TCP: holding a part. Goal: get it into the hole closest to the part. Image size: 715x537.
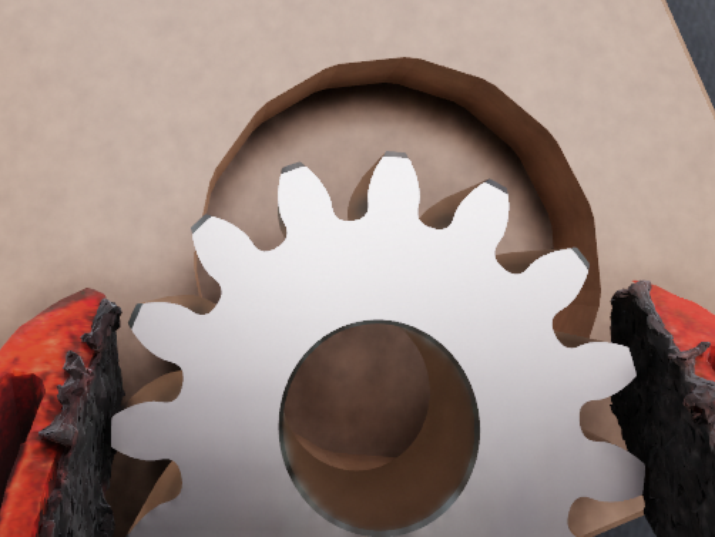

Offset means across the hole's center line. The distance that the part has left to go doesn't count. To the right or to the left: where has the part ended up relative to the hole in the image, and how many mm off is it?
To the left, 5 mm
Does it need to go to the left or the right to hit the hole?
right
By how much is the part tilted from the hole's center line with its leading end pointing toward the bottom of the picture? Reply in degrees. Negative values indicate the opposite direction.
-0.9
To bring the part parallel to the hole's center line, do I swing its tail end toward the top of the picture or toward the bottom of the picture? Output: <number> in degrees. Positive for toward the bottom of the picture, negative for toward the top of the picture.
-0.9
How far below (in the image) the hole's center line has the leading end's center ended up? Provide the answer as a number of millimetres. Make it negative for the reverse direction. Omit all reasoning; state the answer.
+13
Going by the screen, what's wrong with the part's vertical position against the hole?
It's low
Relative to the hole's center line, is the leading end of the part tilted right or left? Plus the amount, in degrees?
3.1° right
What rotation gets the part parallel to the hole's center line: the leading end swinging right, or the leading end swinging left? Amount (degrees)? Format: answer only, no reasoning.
3.1° left
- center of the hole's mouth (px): (400, 257)
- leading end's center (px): (355, 389)
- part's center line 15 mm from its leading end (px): (368, 408)
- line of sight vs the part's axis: 7.3°
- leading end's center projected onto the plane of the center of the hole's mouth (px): (351, 386)
